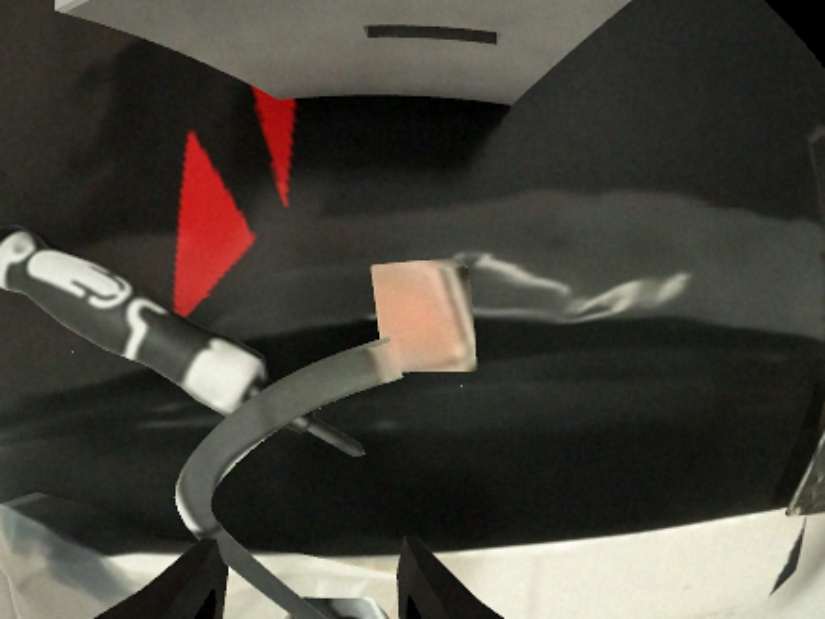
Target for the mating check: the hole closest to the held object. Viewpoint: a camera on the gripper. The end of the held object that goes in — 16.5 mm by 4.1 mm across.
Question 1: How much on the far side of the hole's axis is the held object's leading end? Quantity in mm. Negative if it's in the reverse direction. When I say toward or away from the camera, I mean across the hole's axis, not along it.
4.2
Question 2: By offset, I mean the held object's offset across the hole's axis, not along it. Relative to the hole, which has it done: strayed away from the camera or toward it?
away
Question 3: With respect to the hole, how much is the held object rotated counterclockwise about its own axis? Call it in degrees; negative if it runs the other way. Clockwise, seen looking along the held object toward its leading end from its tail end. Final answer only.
-12.0
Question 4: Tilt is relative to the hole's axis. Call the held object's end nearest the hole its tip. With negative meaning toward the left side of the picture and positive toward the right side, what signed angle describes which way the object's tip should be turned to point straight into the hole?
-1.6°
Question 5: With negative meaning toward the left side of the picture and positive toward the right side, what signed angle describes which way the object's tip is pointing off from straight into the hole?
+1.6°
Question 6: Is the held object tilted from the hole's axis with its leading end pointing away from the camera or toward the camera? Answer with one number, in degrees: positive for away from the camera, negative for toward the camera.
-7.3
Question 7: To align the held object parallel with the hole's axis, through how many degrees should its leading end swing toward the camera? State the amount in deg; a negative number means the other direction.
-7.3
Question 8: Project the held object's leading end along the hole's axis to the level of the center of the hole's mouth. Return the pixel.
(430, 41)
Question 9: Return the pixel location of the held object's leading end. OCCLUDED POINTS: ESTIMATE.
(427, 259)
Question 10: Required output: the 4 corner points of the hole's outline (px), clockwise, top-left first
(362, 25), (502, 33), (496, 44), (367, 37)
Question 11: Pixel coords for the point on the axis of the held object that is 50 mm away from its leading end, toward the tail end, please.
(399, 493)
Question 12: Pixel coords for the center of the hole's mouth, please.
(432, 32)
